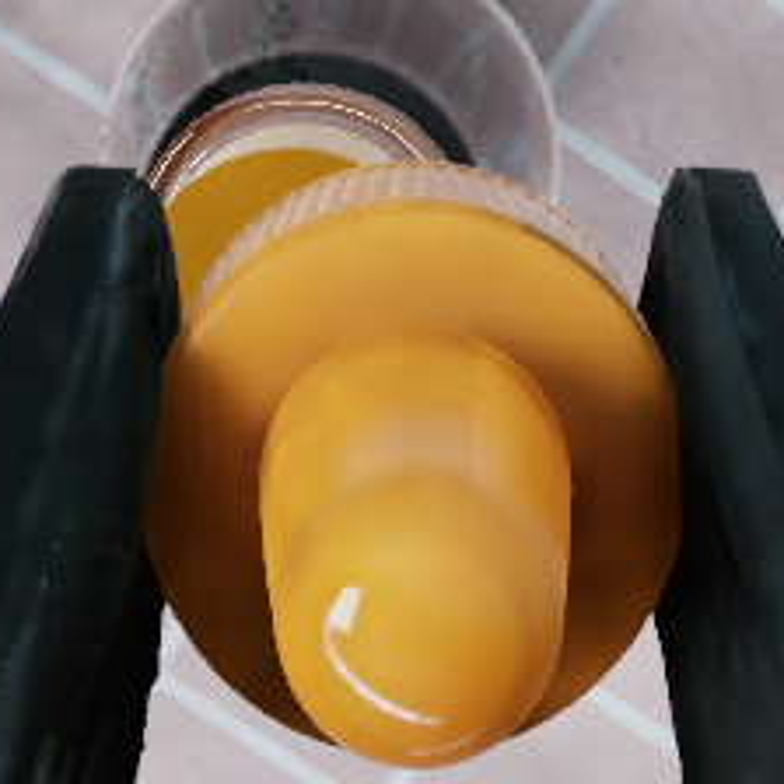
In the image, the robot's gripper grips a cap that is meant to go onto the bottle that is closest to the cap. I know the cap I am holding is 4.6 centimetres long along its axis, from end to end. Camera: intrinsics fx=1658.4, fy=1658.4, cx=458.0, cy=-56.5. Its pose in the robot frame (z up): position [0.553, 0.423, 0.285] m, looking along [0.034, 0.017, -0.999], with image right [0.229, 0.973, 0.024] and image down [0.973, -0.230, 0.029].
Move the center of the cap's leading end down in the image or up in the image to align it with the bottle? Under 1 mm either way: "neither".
neither

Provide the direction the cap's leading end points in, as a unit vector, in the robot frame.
[0.09, -0.03, -1.00]

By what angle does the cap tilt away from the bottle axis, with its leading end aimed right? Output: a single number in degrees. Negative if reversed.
0

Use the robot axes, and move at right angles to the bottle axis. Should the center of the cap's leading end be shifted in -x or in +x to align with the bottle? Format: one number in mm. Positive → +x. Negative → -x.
-2

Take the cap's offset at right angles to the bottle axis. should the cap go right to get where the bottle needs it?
no

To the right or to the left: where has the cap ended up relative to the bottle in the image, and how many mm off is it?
To the right, 10 mm

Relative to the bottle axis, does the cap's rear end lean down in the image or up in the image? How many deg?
5 degrees up

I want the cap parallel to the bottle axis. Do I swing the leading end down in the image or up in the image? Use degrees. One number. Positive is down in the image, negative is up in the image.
-5

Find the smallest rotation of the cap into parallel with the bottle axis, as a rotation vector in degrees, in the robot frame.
[2, 5, 0]

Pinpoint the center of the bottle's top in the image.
[288, 304]

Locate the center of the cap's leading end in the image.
[412, 403]

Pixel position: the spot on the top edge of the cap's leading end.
[412, 159]

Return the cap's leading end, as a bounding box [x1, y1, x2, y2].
[170, 160, 652, 651]

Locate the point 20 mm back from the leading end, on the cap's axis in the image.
[413, 482]

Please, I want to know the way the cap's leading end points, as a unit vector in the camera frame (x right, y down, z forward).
[-0.03, 0.07, 1.00]

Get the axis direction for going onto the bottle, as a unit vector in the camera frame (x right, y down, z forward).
[-0.02, -0.03, 1.00]

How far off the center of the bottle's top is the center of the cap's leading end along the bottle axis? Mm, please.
Hard to tell from nearly end-on: probably 21 to 36 mm. A look from the side would settle it.

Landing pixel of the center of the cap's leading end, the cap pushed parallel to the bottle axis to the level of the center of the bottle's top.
[413, 305]

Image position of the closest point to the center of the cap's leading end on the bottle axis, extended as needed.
[256, 403]

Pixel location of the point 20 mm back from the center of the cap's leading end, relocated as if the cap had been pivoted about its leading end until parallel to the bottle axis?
[411, 518]
